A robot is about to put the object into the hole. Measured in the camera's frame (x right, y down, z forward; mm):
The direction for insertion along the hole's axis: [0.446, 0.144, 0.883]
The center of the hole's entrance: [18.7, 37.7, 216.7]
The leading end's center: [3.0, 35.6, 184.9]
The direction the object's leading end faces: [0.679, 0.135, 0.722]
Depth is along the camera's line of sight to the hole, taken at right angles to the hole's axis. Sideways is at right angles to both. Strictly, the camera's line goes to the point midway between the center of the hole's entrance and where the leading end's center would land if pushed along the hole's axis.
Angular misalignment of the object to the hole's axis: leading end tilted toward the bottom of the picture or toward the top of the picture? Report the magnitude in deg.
2 deg down

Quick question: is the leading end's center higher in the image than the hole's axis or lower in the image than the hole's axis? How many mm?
3.0 mm lower

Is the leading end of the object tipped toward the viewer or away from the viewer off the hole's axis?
toward
